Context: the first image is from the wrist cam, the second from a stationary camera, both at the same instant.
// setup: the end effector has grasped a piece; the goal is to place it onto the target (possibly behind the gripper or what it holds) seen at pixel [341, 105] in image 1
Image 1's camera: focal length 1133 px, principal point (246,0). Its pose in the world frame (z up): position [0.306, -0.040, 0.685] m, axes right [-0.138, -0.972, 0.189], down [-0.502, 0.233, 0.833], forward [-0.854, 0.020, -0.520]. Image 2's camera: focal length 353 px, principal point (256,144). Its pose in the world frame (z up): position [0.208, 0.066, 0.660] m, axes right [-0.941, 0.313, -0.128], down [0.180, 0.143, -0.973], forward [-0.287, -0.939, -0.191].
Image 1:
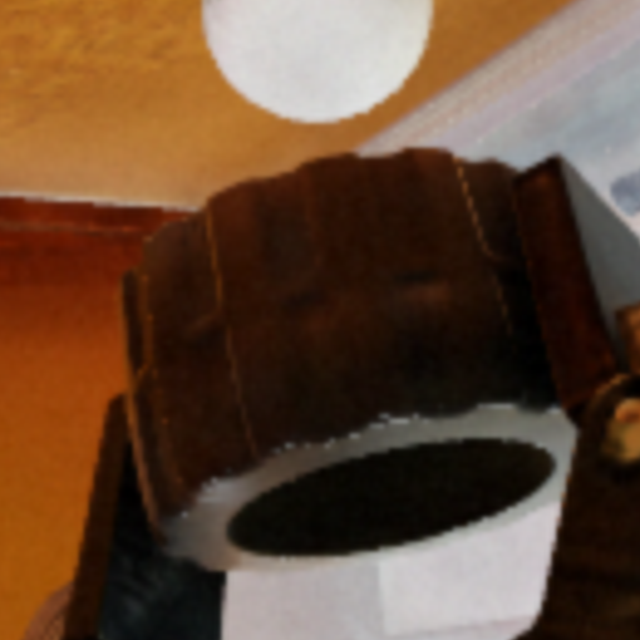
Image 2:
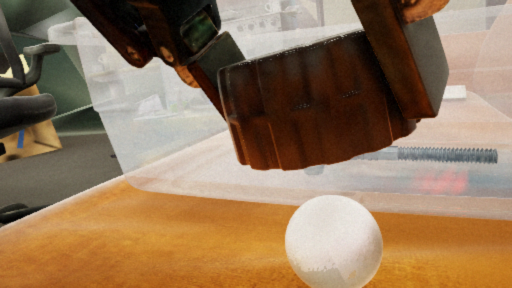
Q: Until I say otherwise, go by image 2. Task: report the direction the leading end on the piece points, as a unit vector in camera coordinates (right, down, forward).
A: [0.26, 0.94, 0.24]
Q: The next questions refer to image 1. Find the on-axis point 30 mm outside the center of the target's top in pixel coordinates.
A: (391,296)
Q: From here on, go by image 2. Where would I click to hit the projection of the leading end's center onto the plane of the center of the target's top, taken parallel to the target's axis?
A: (330,206)
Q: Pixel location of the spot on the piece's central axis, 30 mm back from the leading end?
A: (303,49)
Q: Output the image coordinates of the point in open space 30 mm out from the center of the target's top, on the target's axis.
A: (321,120)
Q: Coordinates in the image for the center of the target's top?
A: (328,198)
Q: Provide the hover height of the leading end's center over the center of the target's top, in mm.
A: 25 mm
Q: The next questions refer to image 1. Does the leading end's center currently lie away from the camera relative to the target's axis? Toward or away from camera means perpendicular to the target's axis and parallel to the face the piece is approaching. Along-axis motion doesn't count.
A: No
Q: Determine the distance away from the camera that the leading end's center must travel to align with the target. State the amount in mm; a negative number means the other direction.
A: 3
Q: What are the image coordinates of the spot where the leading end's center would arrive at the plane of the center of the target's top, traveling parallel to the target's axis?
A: (297,107)
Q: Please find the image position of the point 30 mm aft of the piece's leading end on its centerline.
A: (388,490)
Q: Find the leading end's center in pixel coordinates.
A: (336,267)
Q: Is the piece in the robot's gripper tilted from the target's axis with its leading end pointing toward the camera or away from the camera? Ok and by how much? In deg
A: Away, 8°
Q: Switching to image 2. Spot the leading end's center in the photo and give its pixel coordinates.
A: (323,136)
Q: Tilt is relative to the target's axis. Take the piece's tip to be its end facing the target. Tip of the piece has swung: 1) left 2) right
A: 2
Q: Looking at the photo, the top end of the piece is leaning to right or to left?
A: left
